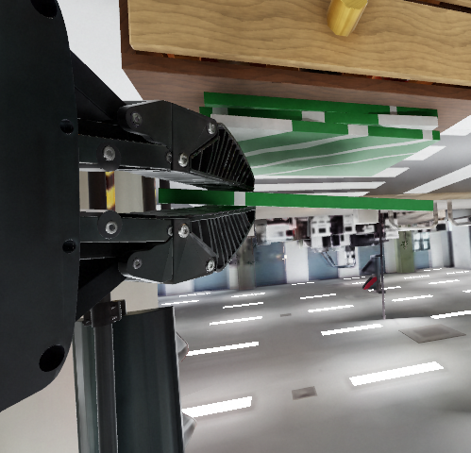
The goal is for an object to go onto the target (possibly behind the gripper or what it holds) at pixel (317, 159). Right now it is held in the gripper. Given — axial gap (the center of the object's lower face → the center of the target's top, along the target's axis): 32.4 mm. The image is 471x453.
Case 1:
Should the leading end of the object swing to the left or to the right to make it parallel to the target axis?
left
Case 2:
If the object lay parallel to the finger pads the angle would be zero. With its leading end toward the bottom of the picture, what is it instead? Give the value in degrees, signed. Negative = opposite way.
-90
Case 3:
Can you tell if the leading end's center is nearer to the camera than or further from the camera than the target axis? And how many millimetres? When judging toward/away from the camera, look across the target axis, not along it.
Hard to tell from this view: somewhere between 27.0 mm nearer and 14.0 mm nearer. A closer look or another angle would help.
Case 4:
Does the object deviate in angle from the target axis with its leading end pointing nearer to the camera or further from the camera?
nearer
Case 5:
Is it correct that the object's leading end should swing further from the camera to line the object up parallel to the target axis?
yes
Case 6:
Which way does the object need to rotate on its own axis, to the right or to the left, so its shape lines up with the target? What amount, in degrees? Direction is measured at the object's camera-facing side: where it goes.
0°
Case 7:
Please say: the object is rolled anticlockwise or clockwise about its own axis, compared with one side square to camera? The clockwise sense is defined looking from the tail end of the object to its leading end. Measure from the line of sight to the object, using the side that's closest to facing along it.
clockwise
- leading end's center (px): [296, 196]
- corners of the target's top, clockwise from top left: [210, 126], [441, 140], [372, 176], [216, 175]
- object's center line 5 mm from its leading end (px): [296, 203]
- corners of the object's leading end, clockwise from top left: [158, 187], [433, 200], [360, 200], [185, 193]
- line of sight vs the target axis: 75°
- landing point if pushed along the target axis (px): [293, 151]
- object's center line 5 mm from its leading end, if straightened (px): [296, 203]
